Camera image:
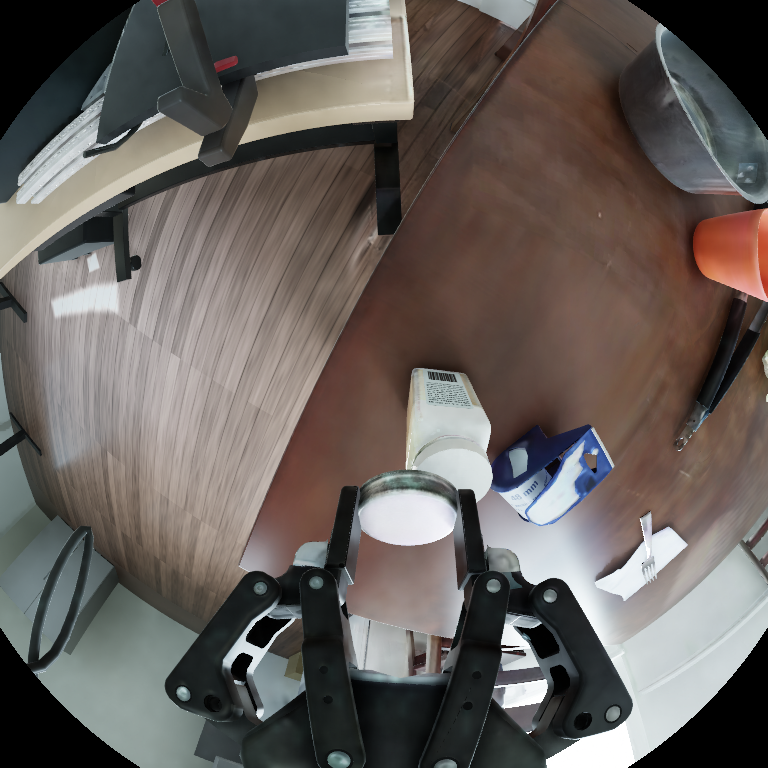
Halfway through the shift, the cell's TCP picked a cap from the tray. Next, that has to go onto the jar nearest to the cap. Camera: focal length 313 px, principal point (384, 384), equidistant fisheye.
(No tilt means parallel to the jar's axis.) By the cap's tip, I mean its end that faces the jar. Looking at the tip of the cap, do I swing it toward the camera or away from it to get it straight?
Away

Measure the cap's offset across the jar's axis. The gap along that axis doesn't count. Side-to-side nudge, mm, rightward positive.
20.9 mm

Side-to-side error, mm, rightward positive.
-20.9 mm

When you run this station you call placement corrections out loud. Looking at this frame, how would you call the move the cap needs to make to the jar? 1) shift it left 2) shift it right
2

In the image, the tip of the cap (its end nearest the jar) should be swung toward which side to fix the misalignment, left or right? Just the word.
left
